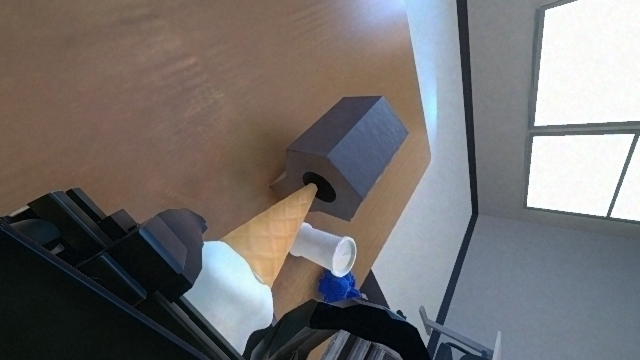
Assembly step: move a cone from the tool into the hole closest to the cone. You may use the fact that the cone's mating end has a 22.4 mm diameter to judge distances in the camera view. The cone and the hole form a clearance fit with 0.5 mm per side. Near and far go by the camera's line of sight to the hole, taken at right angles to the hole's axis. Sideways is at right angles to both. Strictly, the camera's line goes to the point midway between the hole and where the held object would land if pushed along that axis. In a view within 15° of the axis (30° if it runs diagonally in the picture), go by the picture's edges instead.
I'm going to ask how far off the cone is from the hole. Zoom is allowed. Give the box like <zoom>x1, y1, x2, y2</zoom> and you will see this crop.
<zoom>180, 120, 390, 330</zoom>
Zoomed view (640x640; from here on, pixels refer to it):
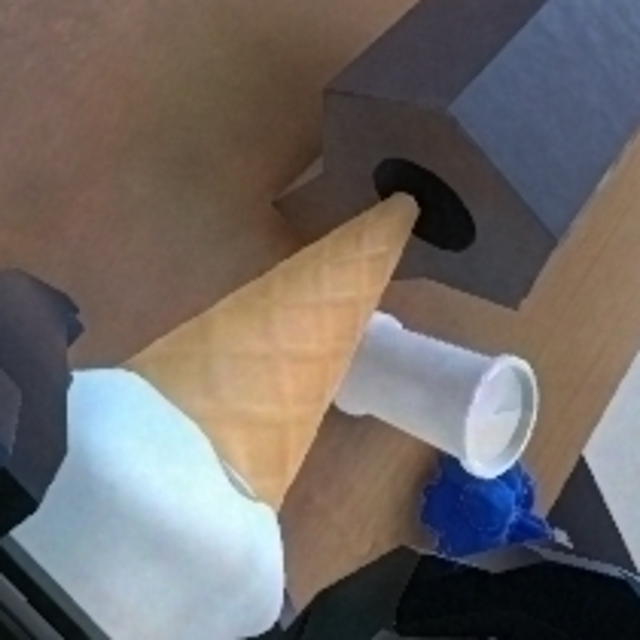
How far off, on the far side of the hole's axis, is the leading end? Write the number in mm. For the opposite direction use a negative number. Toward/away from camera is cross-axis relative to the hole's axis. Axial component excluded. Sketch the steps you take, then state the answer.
Leading end at (410, 200), hole at (423, 206)
Gap along the axis ≈ 3.7 mm
Pushed straight in, it lands at (422, 186)
Its miss has a component of 14.7 px to the near side
Scale that way ≈ 2.7 px/mm
Offset = 14.7 / 2.7 = 5.4 mm
So: -5.4
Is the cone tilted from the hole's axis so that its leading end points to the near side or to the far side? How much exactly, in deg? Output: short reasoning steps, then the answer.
If it were straight, the cone would be seen about 61° from end-on
It's seen about 57° from end-on
Its rear end leans 61 - 57 = 4° to the near side, so its leading end points to the far side
So: Far side, 4°
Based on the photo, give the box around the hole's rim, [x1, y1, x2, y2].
[372, 157, 475, 251]
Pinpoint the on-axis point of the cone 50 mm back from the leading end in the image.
(204, 431)
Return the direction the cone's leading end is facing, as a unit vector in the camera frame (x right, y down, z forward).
[0.54, -0.61, 0.58]
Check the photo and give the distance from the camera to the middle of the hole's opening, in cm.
13.1 cm
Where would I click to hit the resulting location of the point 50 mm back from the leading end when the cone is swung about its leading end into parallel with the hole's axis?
(202, 435)
